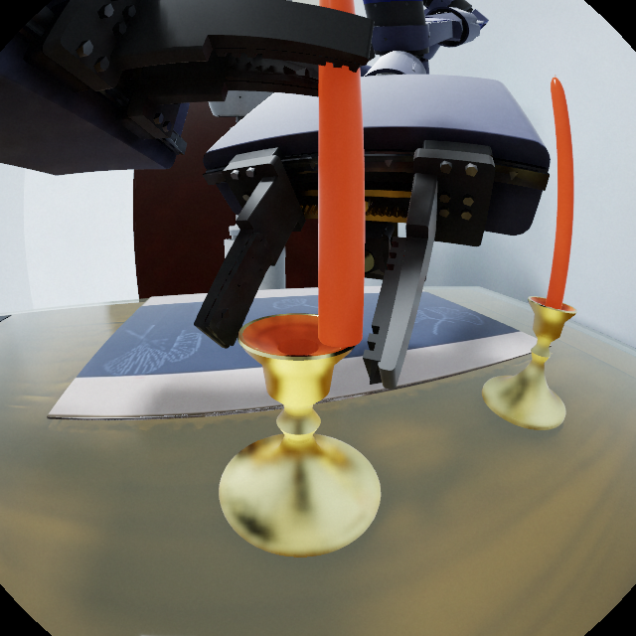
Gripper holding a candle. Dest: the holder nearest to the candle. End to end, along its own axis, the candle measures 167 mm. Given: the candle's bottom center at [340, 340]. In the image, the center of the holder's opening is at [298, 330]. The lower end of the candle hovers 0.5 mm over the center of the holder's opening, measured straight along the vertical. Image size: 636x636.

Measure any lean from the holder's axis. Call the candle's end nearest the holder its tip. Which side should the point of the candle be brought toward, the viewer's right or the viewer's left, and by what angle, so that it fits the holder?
The viewer's left, 1.6°

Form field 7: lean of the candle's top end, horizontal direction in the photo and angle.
Left, 1.6°

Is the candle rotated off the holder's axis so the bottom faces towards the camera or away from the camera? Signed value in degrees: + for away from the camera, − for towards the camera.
-4.3

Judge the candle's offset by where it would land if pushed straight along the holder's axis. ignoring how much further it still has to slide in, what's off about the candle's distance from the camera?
it's too close

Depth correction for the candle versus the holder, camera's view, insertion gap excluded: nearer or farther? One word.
farther
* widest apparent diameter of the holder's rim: 106 px
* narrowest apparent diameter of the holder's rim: 39 px
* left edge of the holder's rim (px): [246, 329]
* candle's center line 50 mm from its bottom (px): [341, 147]
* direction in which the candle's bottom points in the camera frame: [0.00, 0.97, 0.24]
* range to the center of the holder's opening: 8.2 cm
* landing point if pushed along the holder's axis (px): [340, 342]
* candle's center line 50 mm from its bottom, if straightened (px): [348, 143]
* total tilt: 4.6°
